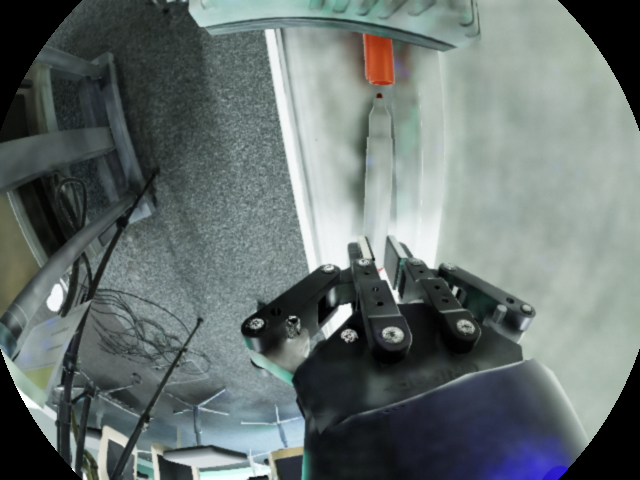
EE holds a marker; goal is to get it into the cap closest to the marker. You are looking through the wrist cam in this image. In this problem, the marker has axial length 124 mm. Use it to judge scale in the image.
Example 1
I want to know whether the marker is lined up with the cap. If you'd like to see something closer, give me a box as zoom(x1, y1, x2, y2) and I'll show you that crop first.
zoom(320, 60, 420, 160)
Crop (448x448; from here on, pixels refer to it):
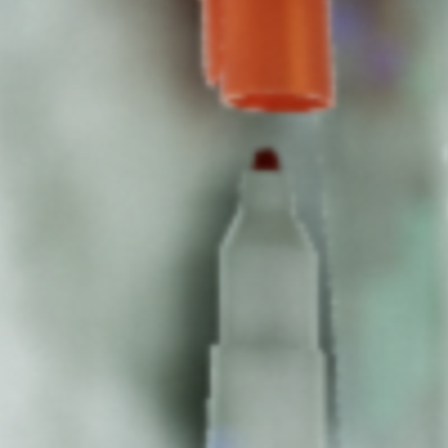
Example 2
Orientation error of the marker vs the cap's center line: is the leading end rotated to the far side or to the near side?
Far side
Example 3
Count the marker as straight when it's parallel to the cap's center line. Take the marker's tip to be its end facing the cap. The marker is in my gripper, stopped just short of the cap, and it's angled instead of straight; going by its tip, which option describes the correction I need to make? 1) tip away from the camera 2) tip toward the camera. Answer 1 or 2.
2
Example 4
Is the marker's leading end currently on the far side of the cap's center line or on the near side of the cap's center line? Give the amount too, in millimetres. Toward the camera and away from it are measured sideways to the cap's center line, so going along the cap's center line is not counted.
Can't tell exactly from this view: probably between 8.0 mm to the near side and 8.0 mm to the far side. A closer look or another angle would help.
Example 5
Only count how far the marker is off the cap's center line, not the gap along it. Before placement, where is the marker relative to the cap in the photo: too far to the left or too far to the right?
It's too far to the left.
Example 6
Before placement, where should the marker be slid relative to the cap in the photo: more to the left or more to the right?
It should be slid more to the right.
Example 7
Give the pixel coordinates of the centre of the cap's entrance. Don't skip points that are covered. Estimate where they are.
(278, 102)
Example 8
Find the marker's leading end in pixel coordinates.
(266, 149)
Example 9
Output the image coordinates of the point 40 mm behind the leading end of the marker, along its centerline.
(266, 417)
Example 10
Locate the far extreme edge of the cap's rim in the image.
(278, 110)
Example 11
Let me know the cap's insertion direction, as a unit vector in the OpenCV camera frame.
[-0.04, -0.88, -0.47]
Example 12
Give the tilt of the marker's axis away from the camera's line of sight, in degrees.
74°
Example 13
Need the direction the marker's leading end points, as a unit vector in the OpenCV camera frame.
[-0.01, -0.94, -0.35]
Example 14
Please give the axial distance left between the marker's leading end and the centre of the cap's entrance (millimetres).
6.8 mm
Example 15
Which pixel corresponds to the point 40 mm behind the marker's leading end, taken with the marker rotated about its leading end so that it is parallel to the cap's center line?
(267, 416)
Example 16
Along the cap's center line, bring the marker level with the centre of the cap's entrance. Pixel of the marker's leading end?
(264, 105)
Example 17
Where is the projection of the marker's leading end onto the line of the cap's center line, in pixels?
(279, 147)
